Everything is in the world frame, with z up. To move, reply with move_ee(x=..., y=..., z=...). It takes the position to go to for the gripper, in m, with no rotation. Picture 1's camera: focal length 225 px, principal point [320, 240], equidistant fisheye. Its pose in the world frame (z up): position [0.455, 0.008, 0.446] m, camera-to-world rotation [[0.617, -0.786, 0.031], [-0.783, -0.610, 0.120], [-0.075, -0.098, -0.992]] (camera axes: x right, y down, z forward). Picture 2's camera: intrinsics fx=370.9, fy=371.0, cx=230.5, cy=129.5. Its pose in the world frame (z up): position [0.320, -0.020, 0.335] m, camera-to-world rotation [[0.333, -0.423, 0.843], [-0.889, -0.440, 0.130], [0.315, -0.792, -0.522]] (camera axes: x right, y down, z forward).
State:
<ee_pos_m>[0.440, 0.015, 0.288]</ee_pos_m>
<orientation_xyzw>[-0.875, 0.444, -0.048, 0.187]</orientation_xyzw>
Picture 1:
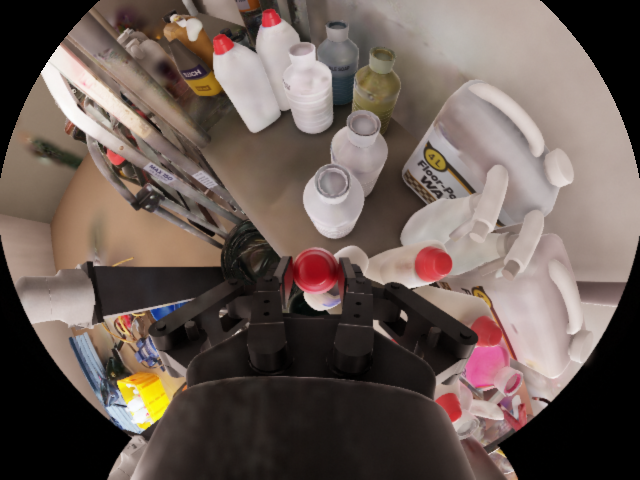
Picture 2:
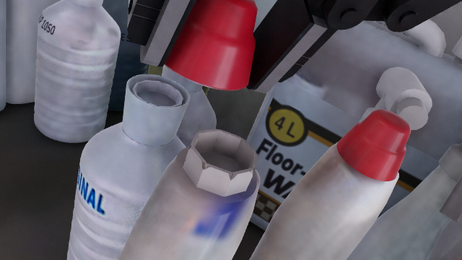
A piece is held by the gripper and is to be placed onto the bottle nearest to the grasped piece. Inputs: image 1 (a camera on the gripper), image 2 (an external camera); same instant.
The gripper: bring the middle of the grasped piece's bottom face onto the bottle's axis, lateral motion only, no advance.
move_ee(x=0.439, y=-0.004, z=0.288)
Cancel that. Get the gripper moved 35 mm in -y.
move_ee(x=0.440, y=-0.020, z=0.288)
